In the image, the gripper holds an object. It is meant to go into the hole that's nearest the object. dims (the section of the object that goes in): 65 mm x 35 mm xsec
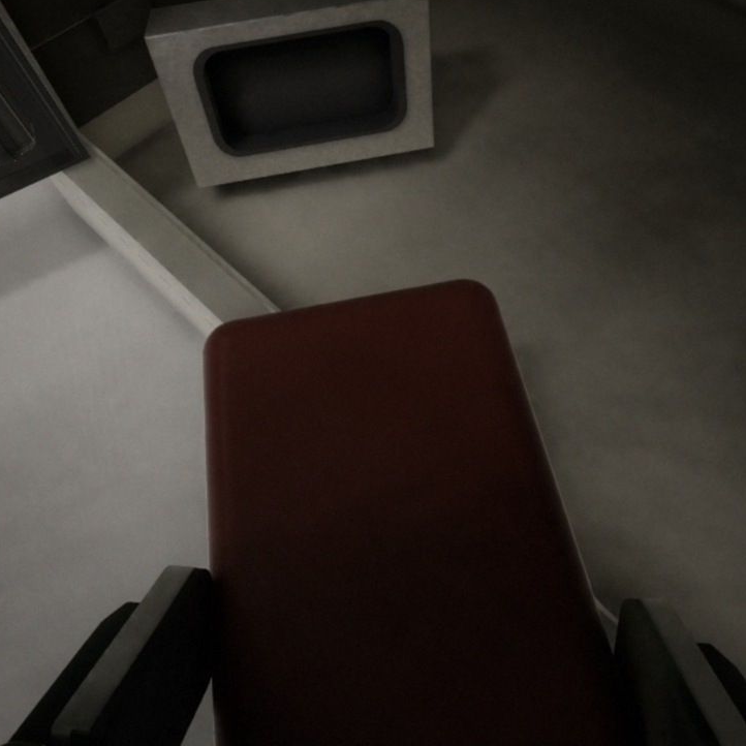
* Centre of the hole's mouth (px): [305, 92]
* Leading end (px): [351, 328]
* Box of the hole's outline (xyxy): [196, 22, 400, 155]
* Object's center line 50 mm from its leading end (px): [388, 540]
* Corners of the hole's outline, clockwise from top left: [196, 55], [392, 22], [400, 125], [227, 155]
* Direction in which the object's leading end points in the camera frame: [-0.17, -0.85, 0.50]
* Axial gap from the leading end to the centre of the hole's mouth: 117.9 mm
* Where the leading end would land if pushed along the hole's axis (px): [307, 104]

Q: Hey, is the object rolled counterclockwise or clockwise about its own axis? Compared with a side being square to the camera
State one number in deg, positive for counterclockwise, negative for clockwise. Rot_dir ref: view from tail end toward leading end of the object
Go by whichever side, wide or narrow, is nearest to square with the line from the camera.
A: 1

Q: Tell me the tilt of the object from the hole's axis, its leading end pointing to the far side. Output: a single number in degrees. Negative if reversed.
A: -13

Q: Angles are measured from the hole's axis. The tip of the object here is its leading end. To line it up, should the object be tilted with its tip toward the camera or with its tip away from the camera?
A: Tilt it 13° with its tip away from the camera.

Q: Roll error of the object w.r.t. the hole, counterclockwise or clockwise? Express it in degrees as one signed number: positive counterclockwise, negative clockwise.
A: 1

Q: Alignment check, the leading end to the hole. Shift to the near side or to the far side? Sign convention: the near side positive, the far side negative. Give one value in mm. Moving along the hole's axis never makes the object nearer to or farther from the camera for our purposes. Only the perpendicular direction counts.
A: 4.5

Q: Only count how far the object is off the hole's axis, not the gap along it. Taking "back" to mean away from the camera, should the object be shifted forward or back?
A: forward
